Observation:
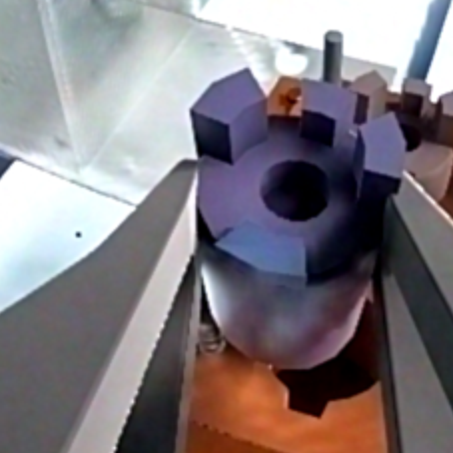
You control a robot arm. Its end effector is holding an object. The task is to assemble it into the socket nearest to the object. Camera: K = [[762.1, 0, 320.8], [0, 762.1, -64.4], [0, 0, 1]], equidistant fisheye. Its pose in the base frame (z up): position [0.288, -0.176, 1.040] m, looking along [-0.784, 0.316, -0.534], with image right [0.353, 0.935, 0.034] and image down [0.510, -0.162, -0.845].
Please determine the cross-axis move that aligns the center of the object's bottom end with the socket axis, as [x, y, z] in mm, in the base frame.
[3.1, 8.2, 0.0]
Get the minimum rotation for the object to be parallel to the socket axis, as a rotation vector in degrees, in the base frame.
[-3, -11, 0]
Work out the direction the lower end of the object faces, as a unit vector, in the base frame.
[-0.19, 0.06, -0.98]
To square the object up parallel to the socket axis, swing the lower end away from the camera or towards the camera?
Towards
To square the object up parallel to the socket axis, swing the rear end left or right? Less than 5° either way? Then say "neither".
neither
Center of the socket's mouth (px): (326, 349)
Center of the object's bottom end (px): (286, 303)
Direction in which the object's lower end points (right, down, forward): [-0.05, 0.72, 0.69]
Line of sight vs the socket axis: 27°
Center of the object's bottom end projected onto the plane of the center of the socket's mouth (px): (286, 348)
